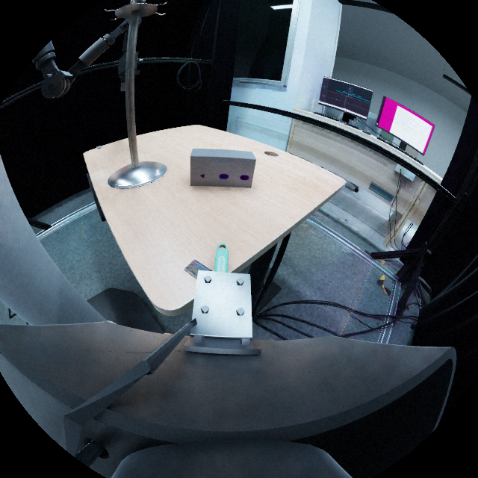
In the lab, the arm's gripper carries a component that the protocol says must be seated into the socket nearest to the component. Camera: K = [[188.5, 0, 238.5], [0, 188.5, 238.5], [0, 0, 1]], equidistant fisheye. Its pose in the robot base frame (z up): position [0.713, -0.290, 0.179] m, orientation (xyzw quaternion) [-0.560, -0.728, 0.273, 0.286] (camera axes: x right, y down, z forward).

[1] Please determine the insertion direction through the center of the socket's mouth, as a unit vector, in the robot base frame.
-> [-0.95, -0.32, 0.00]

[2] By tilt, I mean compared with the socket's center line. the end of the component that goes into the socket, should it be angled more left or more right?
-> left

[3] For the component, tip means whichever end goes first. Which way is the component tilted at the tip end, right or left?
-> Right

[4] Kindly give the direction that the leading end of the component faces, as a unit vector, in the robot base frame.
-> [-0.96, -0.22, 0.15]

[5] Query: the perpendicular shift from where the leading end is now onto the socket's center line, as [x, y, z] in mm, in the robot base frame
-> [-3.2, 9.5, 2.2]

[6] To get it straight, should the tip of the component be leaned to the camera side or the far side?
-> Lean it 8° to the far side.

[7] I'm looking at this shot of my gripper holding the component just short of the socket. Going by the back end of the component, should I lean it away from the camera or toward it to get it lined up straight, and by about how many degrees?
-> Toward the camera, 8°

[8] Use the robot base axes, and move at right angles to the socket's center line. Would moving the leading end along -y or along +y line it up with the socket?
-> +y
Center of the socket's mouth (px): [223, 176]
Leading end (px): [222, 243]
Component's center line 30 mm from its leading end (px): [221, 265]
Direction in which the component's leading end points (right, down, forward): [0.01, -0.79, 0.61]

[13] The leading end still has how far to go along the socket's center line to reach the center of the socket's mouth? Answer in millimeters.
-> Can't tell exactly from this far: about 160 to 198 mm. A closer look would settle it.
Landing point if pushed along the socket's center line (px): [218, 177]
